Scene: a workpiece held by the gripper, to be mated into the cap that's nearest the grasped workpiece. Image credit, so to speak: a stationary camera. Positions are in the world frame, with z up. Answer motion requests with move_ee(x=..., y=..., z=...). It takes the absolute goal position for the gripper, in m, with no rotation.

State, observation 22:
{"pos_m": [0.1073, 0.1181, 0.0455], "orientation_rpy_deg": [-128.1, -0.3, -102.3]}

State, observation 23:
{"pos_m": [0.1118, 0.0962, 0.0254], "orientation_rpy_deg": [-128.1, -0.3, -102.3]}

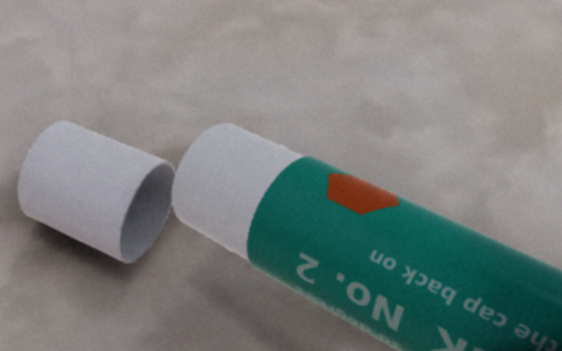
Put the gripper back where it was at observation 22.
move_ee(x=0.1073, y=0.1181, z=0.0455)
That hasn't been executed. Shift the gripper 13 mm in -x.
move_ee(x=0.0988, y=0.0962, z=0.0254)
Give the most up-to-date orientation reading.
[-128.1, -0.3, -102.3]
